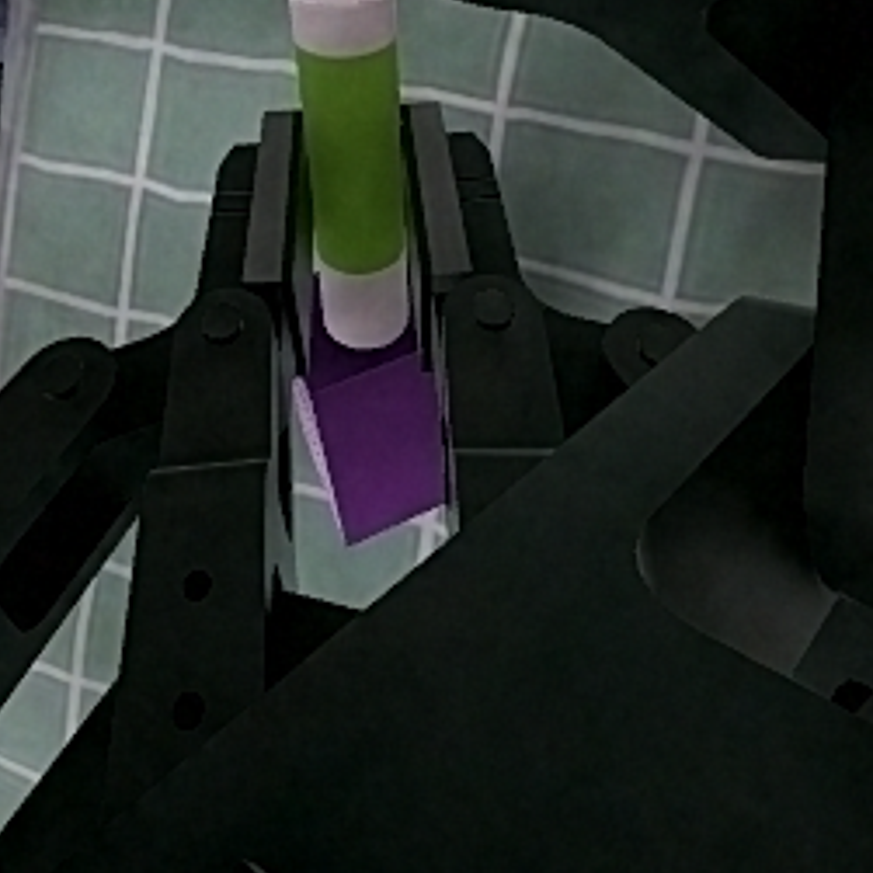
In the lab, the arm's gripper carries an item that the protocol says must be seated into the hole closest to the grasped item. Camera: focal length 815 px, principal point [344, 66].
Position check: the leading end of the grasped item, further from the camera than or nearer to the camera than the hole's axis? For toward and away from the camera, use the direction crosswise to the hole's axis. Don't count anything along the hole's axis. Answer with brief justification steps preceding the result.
Leading end at [366, 318], hole at [365, 306]
Gap along the axis ≈ 3.0 mm
Pushed straight in, it lands at [368, 329]
Its miss has a component of 23.4 px nearer to the camera
Scale that way ≈ 3.7 px/mm
Offset = 23.4 / 3.7 = 6.3 mm
So: nearer
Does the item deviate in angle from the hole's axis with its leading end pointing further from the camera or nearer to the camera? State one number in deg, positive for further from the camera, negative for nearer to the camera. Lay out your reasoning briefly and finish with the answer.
Leading end at [366, 318]
50 mm back along its center line: [349, 95]
If it were straight, that would be at [324, 96]
The difference has a component of 2.7 px nearer to the camera
At about 2.98 px/mm, that's 2.7 / 2.98 = 0.9 mm
Its back end leans asin(0.9 / 50) = 1° that way, so its leading end points further from the camera
So: 1
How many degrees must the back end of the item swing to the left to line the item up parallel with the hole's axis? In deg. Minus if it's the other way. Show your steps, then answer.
Leading end at [366, 318]
50 mm back along its center line: [349, 95]
If it were straight, that would be at [324, 96]
The difference has a component of 25.0 px to the right
At about 6.06 px/mm, that's 25.0 / 6.06 = 4.1 mm
Its back end leans asin(4.1 / 50) = 5° that way, so its leading end points to the left
So: 5
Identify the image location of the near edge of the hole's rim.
[372, 340]
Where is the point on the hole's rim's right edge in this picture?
[410, 297]
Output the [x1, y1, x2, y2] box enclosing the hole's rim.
[321, 274, 411, 341]
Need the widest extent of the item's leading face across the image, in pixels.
84
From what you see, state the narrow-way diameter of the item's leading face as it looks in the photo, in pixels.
63
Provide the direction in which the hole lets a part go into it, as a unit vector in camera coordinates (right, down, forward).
[0.15, 0.88, 0.46]
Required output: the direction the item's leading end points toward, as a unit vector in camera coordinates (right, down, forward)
[0.07, 0.88, 0.47]
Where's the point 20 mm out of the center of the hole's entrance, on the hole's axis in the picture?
[351, 229]
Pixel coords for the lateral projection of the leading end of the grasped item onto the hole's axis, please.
[363, 295]
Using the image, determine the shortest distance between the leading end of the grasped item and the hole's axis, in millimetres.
6.3
